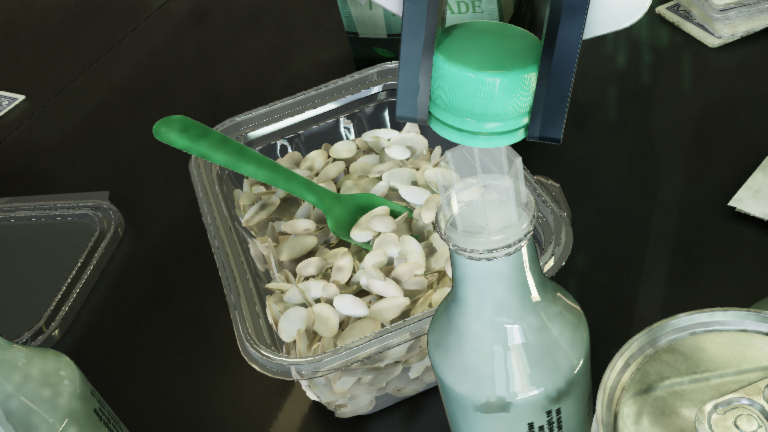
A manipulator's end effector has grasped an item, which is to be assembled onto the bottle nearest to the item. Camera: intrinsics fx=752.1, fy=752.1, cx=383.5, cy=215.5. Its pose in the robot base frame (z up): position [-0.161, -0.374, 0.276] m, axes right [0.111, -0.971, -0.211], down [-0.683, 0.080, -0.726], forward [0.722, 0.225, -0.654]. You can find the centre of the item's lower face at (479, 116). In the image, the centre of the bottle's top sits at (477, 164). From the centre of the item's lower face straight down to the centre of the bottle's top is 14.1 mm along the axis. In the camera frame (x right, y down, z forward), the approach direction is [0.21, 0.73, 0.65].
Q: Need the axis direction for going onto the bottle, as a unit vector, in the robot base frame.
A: [0.00, 0.00, -1.00]
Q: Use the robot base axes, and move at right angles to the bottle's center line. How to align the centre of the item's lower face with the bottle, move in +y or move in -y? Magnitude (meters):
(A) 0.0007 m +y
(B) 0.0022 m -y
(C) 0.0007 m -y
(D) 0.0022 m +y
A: D
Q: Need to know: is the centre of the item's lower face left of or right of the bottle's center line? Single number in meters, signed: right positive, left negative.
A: +0.0022
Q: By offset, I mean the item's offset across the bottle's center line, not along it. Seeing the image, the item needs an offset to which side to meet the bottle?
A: The left
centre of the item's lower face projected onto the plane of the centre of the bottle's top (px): (486, 163)
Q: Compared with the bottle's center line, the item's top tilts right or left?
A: right
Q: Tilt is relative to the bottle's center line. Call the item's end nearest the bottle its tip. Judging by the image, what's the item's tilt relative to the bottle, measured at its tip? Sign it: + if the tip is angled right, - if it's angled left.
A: -13.6°
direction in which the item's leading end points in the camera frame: [-0.02, 0.76, 0.65]
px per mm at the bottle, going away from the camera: 2.6
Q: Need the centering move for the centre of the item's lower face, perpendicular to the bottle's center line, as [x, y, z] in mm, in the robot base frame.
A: [0.0, 2.2, 0.0]
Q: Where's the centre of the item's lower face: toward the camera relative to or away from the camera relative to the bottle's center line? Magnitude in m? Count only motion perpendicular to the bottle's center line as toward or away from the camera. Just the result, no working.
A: toward, 0.0002 m
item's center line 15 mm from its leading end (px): (486, 58)
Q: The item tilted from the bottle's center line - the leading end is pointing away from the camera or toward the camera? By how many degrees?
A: toward, 1.2°
